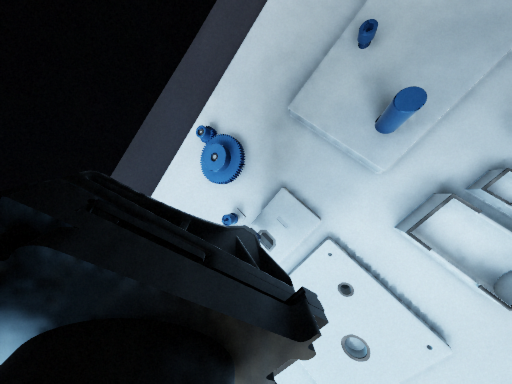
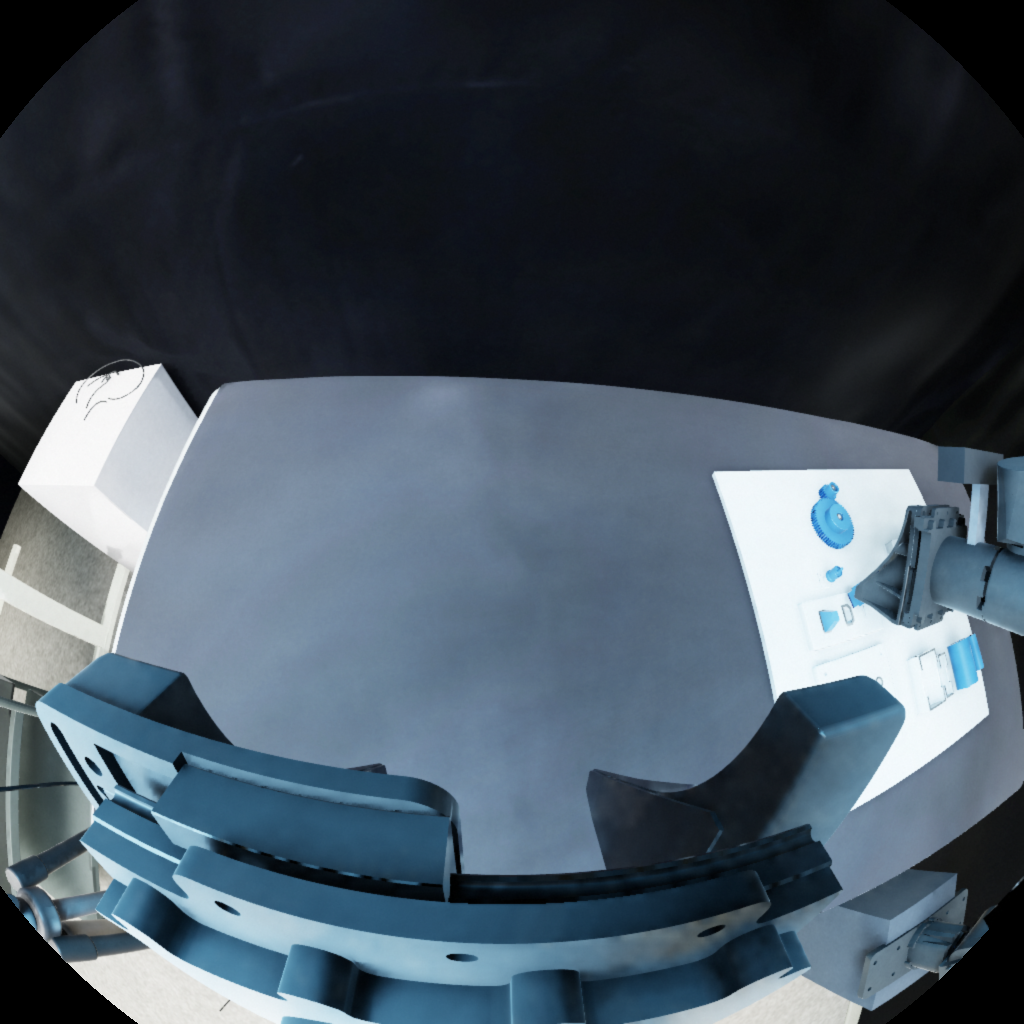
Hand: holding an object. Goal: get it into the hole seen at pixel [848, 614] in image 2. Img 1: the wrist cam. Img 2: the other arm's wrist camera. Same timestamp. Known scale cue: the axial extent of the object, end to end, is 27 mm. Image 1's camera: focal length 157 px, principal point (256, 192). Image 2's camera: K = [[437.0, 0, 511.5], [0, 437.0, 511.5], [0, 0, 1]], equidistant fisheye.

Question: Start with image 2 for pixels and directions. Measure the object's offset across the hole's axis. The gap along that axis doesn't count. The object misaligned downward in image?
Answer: No
